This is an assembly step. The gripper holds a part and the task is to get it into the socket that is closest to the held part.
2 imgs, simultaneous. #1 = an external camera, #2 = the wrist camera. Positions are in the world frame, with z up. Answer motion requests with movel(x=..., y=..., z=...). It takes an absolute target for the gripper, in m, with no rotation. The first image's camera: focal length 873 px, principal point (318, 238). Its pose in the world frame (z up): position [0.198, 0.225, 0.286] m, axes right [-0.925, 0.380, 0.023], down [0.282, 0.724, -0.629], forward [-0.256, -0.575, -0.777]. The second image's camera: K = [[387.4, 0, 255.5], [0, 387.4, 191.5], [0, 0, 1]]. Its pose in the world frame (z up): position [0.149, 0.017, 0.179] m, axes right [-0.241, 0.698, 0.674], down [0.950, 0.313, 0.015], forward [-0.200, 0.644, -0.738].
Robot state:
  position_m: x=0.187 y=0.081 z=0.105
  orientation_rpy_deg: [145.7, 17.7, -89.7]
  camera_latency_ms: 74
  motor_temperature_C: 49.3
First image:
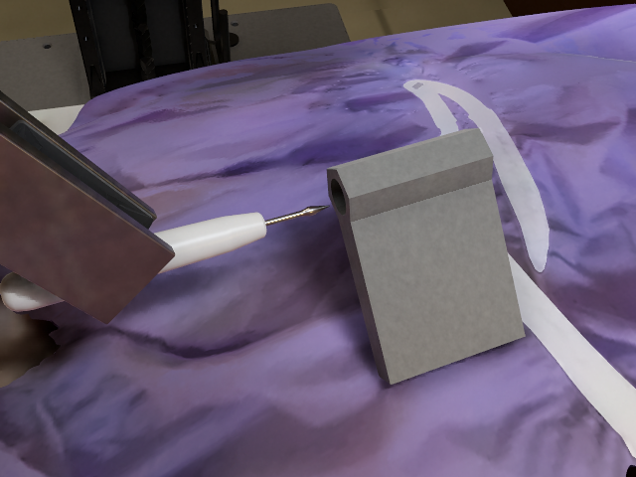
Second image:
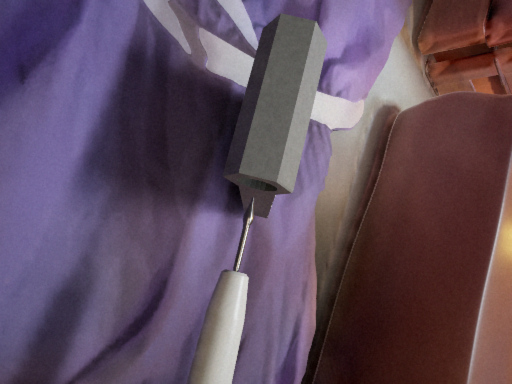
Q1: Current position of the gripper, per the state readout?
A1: x=0.187 y=0.081 z=0.105
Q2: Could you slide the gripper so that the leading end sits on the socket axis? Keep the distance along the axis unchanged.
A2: movel(x=0.187, y=0.080, z=0.106)
